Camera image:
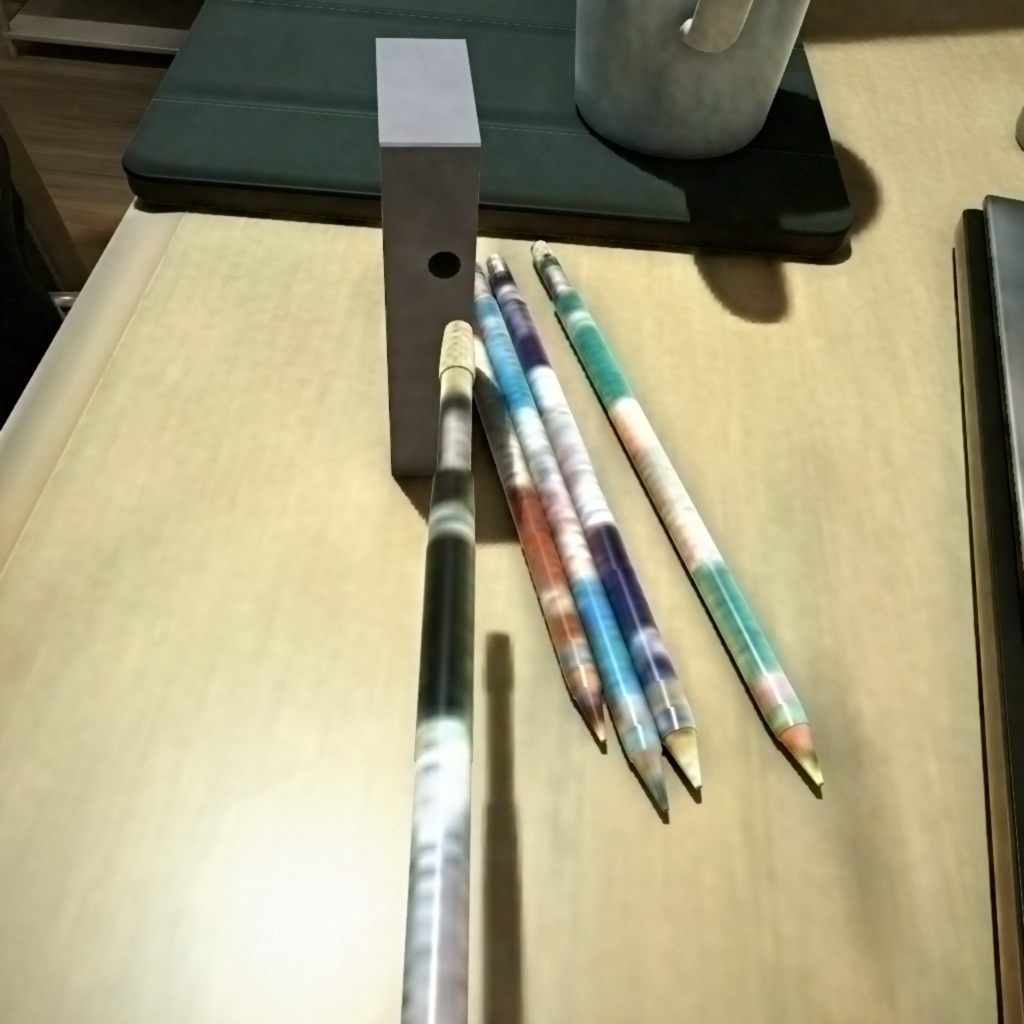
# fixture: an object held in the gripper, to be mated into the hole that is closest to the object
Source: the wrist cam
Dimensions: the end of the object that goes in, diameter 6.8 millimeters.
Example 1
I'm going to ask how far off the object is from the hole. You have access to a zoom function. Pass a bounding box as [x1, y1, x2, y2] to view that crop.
[300, 130, 590, 420]
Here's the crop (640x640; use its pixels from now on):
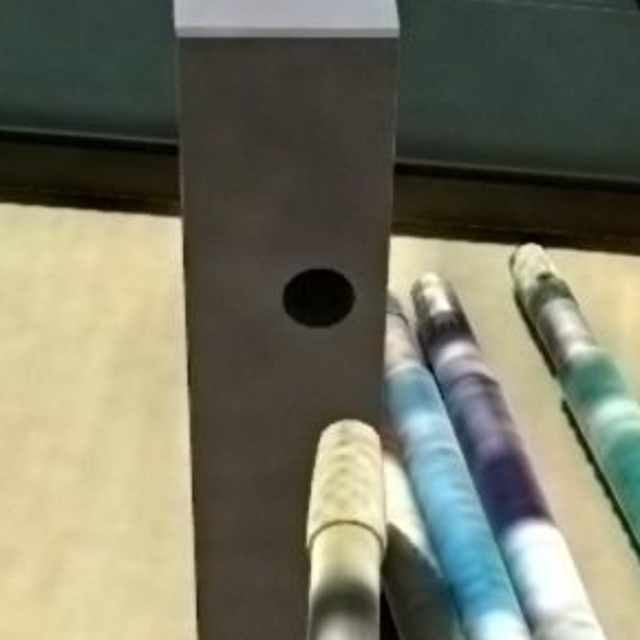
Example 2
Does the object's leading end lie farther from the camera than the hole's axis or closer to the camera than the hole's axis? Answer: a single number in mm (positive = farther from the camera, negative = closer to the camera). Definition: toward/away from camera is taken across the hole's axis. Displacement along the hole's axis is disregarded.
-7.4
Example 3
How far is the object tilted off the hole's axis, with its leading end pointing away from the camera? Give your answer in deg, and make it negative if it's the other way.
4
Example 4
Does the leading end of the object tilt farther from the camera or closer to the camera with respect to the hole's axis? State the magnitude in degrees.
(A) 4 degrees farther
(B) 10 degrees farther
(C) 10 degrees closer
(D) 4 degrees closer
A
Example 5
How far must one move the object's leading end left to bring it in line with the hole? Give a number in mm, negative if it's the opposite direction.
1.7
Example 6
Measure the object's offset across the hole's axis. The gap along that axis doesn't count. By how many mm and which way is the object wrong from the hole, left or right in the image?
1.7 mm right
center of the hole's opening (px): (318, 298)
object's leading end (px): (350, 442)
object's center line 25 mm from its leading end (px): (343, 626)
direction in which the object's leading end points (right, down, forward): [-0.01, -0.73, 0.69]
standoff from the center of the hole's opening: 31.0 mm
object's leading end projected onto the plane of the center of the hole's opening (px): (329, 235)
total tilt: 6 degrees
